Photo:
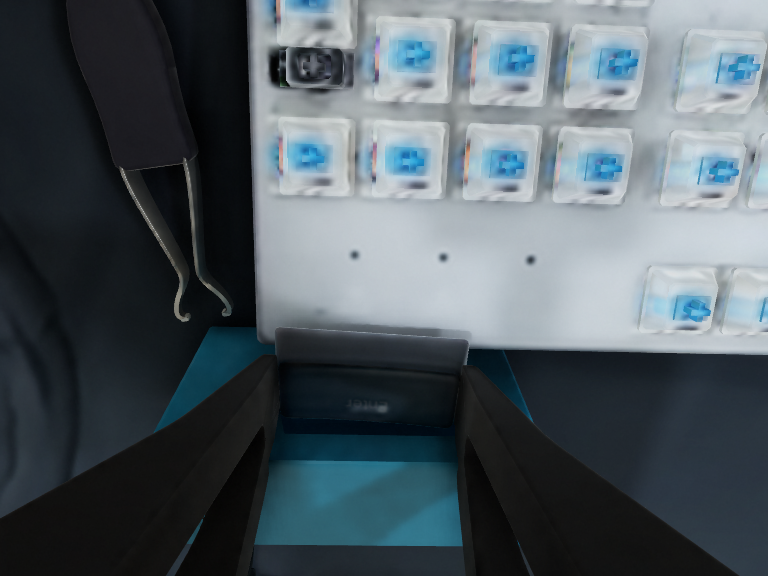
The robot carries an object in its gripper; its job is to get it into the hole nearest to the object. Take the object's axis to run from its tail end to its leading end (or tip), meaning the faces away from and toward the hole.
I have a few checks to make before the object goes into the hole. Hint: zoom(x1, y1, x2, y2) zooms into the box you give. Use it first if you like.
zoom(190, 176, 590, 576)
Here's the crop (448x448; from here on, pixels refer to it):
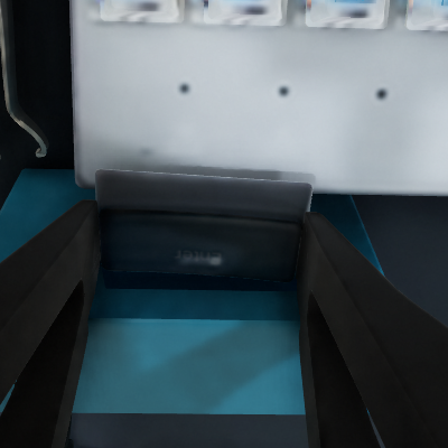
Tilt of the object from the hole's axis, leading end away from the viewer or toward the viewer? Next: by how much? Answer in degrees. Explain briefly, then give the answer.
If it were straight, the object would be seen about 52° from end-on
It's seen about 51° from end-on
Its tail end leans 52 - 51 = 1° toward the viewer, so its leading end points away from the viewer
Answer: Away, 1°
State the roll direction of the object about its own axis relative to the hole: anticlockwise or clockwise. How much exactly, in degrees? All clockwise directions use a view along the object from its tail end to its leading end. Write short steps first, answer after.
Across its leading end, its midline runs from (93, 259) to (303, 273)
Matched to the hole, that would run from (92, 263) to (302, 269)
So it's rolled about 3° clockwise
Answer: Clockwise, 3°
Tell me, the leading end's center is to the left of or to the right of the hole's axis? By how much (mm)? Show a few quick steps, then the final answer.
Leading end at (198, 266), hole at (206, 271)
Gap along the axis ≈ 1.0 mm
Pushed straight in, it lands at (198, 270)
Its miss has a component of 7.8 px to the left
Scale that way ≈ 5.06 px/mm
Offset = 7.8 / 5.06 = 1.5 mm
Answer: Left, 1.5 mm
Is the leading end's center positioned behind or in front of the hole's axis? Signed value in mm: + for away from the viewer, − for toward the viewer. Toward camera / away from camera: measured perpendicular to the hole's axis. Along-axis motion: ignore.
0.2
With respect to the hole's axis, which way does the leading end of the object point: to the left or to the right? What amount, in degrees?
Left, 1°
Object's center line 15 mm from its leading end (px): (202, 202)
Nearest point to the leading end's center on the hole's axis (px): (206, 267)
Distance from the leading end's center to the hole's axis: 1.6 mm
